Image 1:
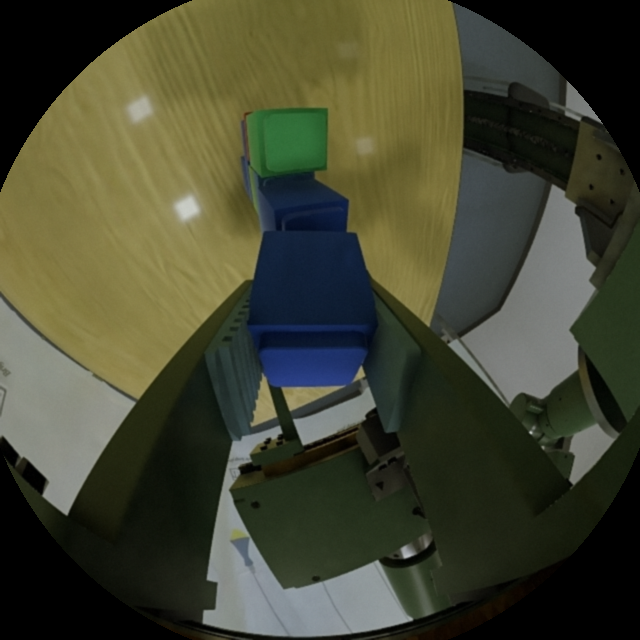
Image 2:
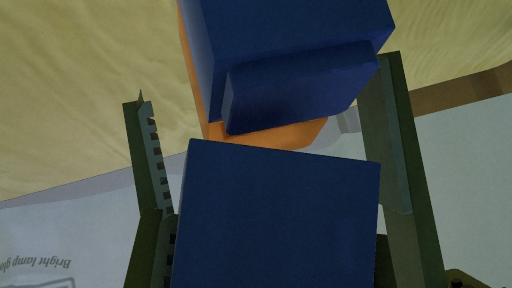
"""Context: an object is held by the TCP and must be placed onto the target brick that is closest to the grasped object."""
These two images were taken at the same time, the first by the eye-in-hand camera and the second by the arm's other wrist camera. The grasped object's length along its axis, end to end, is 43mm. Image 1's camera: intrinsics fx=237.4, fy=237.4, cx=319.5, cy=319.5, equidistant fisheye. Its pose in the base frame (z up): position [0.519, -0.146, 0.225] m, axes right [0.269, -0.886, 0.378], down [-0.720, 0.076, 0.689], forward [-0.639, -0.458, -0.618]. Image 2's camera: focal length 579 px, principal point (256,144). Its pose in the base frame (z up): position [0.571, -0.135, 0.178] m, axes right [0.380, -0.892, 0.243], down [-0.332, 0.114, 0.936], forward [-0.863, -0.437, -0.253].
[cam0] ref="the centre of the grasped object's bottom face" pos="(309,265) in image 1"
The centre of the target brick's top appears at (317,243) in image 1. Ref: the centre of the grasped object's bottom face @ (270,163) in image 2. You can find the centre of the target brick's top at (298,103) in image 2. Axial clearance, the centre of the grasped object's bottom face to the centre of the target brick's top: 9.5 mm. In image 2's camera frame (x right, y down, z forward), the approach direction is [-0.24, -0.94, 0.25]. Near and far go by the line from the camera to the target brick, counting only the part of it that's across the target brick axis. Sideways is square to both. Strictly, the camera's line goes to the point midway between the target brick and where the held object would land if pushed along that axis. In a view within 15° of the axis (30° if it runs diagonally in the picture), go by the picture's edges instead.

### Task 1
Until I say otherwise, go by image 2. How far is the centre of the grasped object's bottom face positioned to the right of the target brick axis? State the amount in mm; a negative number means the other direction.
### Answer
-8.0

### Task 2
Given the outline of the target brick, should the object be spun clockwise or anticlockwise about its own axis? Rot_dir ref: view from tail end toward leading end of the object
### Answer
Anticlockwise

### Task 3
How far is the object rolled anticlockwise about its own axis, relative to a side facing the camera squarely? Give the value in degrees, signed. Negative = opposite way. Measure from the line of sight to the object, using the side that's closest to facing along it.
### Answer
-9

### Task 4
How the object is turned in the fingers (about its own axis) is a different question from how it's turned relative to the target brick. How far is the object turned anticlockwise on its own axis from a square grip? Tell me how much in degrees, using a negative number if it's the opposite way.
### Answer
-1

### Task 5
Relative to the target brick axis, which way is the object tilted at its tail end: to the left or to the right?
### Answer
Left

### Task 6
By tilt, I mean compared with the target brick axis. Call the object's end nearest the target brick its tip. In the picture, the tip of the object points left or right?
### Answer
right

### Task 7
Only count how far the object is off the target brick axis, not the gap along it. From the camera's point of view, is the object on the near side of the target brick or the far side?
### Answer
The far side.

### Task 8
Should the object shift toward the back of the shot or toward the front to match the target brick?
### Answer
Toward the front

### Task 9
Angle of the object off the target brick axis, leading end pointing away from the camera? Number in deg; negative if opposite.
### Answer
-2

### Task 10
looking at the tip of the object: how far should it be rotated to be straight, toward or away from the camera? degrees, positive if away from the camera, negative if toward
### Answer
+2°
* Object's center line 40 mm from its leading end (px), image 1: (311,360)
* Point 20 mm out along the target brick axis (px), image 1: (338,268)
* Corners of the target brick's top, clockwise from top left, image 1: (283,218), (349,209), (344,263), (288,276)
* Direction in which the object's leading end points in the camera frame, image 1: [-0.05, -0.82, 0.58]
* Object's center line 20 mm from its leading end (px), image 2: (260,270)
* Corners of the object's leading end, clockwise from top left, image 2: (189,137), (382,162), (329,182), (183,164)
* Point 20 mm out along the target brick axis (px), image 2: (326,204)
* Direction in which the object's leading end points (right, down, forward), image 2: [0.10, -0.98, 0.18]
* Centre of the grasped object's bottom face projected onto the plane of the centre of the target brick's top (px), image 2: (258,116)
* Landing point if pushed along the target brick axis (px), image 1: (301,253)
